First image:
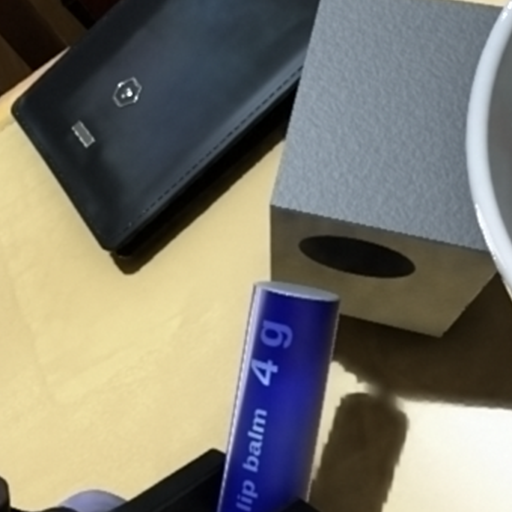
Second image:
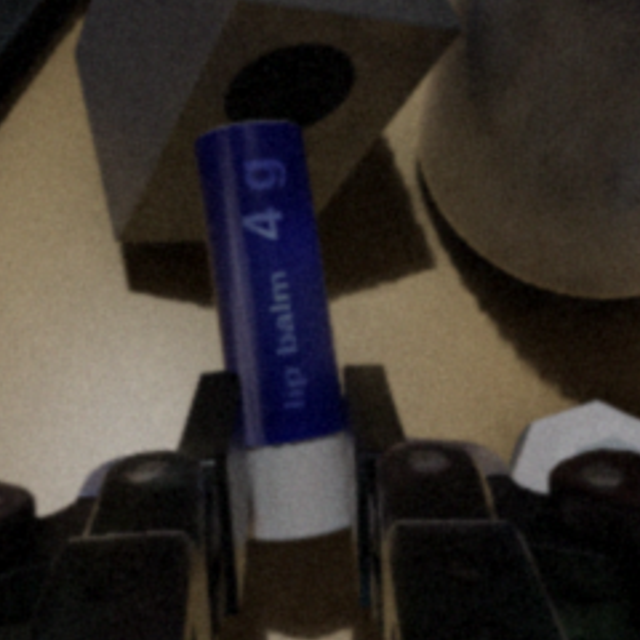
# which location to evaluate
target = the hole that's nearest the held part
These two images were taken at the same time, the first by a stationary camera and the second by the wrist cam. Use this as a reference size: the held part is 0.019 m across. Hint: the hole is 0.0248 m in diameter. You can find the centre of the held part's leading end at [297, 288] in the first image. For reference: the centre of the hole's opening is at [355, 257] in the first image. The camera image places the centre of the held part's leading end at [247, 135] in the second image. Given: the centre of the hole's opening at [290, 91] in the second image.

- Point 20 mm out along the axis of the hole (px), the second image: [321, 181]
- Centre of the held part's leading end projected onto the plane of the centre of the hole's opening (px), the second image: [234, 94]
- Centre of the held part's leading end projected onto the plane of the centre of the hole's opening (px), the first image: [306, 249]
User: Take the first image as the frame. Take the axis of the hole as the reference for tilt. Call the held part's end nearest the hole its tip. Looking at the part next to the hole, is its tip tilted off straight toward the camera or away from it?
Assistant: Its tip is tilted off toward the camera.
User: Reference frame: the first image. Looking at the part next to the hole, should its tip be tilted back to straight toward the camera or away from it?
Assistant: Its tip should be tilted back away from the camera.
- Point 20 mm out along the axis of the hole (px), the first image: [336, 347]
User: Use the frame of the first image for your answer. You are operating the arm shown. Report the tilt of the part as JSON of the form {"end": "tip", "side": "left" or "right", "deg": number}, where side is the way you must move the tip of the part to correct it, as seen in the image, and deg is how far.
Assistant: {"end": "tip", "side": "right", "deg": 3}
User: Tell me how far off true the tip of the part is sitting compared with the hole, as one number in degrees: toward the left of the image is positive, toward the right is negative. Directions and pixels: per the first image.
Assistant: 3°
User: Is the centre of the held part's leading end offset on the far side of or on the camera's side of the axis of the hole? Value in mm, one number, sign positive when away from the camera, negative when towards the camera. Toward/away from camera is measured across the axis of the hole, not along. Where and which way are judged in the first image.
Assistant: 1.8
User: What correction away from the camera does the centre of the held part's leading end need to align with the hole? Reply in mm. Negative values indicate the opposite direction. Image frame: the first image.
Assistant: -1.8
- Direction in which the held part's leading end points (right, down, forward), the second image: [-0.15, -0.98, 0.11]
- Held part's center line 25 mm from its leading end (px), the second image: [268, 277]
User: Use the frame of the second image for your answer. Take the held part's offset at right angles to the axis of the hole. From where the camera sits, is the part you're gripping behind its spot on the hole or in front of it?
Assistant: In front
